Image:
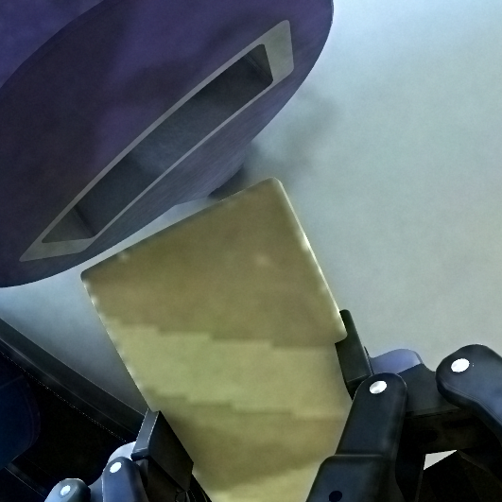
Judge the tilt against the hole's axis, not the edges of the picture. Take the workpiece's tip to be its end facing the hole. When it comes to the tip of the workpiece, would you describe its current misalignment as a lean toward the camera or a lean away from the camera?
Toward
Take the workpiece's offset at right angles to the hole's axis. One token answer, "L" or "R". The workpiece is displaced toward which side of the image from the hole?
L
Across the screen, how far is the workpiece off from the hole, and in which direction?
8 mm to the left
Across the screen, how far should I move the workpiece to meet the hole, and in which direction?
8 mm to the right
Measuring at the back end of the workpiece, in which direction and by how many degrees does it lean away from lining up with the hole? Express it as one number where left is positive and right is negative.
+12°
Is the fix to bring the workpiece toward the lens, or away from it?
Toward the lens, 23 mm.
